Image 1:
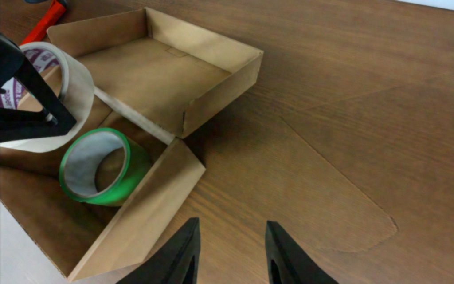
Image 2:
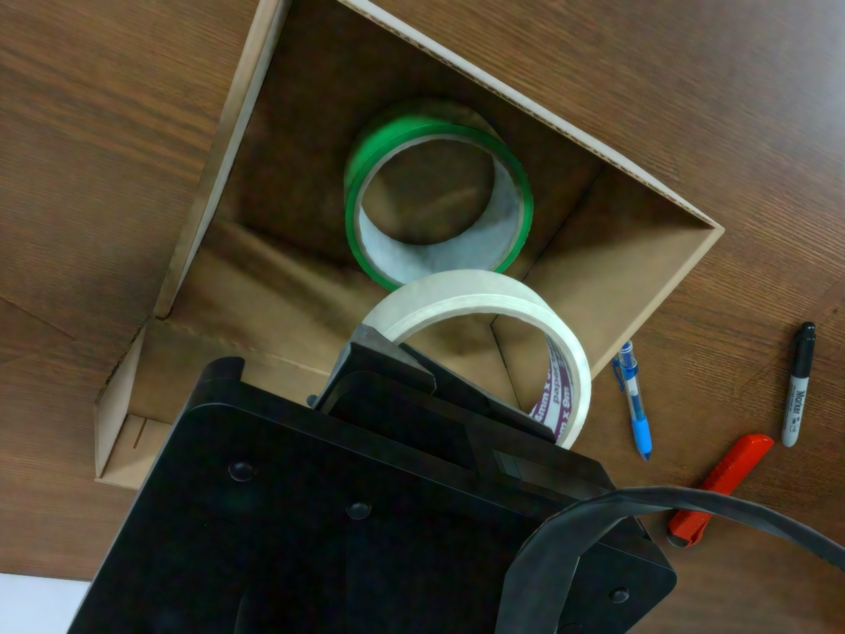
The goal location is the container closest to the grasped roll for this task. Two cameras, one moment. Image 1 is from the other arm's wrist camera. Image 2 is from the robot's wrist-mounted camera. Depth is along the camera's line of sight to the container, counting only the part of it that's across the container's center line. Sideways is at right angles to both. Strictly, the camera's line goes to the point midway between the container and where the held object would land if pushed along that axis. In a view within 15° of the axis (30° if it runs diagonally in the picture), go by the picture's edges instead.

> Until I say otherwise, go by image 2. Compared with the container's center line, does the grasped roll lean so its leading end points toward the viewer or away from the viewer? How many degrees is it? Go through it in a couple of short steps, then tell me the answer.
If it were straight, the grasped roll would be seen about 42° from end-on
It's seen about 33° from end-on
Its back end leans 42 - 33 = 9° toward the viewer, so its leading end points away from the viewer
=> 9° away
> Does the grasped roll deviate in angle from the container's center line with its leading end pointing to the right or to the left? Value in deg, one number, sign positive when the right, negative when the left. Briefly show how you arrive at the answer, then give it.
Leading end at (456,376)
10 mm back along its center line: (461,389)
If it were straight, that would be at (461,393)
The difference has a component of 1.9 px to the right
At about 2.64 px/mm, that's 1.9 / 2.64 = 0.7 mm
Its back end leans asin(0.7 / 10) = 4° that way, so its leading end points to the left
=> -4
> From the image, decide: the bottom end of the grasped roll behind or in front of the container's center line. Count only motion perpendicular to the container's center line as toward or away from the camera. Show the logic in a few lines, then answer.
Image 2: leading end at (456,376), container at (445,273)
Image 1: leading end at (51,103), container at (62,147)
Let g be the gap along the axis, d the offset away from image 2's camera, and s the offset to the right in image 2
s ≈ -7.6 mm
In image 2 it looks 39.9 mm out along the axis: 0.52 g + 0.85 d + 0.03 s = 39.9
In image 1 it looks 25.9 mm out along the axis: 0.77 g + 0.34 d + 0.54 s = 25.9
Solving: g = 24.8 mm, d = 32.0 mm
=> Behind
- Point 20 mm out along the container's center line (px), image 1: (42,138)
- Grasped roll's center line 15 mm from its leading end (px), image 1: (33,96)
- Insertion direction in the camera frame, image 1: [0.16, 0.38, 0.91]
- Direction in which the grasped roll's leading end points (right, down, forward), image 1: [0.20, 0.22, 0.96]
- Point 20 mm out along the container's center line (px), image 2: (454,300)
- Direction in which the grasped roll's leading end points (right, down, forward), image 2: [-0.15, -0.42, 0.90]
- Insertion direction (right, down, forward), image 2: [-0.13, -0.56, 0.82]
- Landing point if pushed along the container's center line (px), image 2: (446,338)
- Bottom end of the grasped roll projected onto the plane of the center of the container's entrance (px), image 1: (73,116)
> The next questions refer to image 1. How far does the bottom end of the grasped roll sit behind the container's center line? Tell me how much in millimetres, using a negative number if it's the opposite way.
12.6
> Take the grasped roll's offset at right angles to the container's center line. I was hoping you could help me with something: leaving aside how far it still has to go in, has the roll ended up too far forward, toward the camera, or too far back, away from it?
back
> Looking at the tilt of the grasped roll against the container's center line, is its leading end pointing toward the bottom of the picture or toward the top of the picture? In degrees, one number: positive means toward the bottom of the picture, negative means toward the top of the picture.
-10
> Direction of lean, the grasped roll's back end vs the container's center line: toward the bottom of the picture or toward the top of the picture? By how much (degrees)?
10° down
